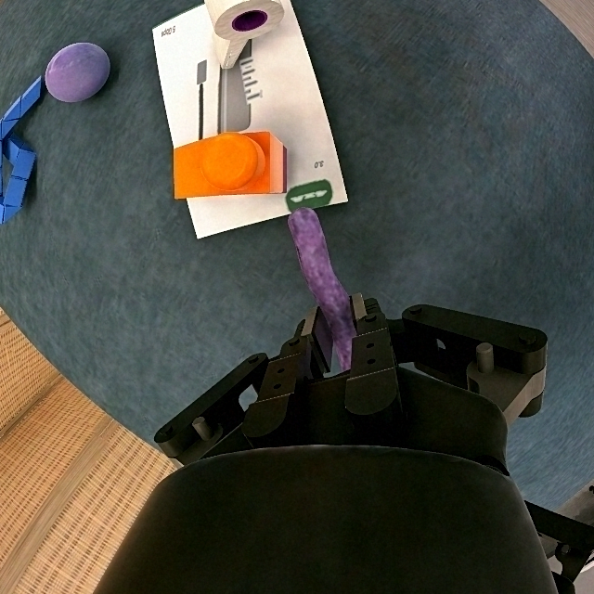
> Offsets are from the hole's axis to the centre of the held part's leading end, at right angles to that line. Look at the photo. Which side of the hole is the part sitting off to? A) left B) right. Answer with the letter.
A

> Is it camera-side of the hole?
Yes.

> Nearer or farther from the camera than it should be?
nearer

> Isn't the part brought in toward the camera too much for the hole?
Yes
